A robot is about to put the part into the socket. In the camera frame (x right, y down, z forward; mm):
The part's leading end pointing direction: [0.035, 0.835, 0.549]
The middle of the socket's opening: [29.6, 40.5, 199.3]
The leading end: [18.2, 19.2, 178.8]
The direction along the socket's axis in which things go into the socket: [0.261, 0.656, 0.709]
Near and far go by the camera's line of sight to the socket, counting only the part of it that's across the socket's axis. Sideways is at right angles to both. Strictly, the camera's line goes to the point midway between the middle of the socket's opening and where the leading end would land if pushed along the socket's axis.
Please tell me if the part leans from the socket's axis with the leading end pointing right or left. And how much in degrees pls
left, 15 deg
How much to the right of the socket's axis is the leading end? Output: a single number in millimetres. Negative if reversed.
-3.0
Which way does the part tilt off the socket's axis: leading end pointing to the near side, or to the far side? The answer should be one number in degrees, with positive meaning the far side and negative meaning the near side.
-12
